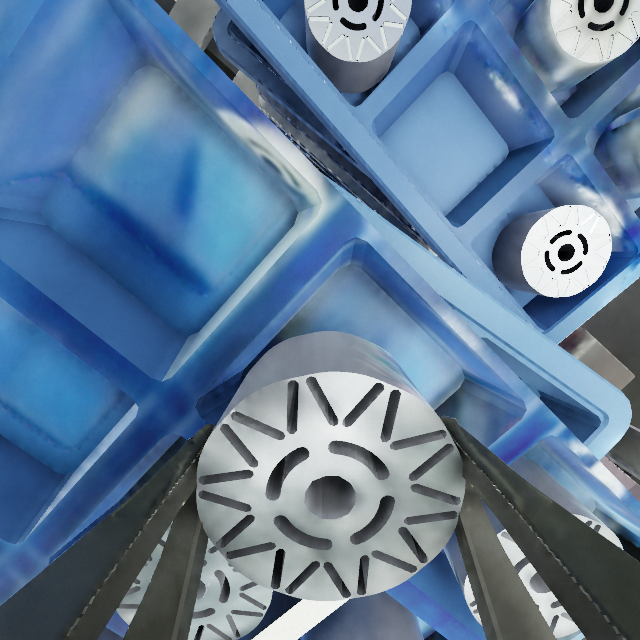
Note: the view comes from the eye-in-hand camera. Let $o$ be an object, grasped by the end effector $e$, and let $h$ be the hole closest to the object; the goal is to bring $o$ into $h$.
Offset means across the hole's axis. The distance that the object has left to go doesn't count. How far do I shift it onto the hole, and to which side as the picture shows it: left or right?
15.6 mm to the right
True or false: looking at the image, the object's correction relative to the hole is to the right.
True
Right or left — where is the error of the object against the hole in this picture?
Left
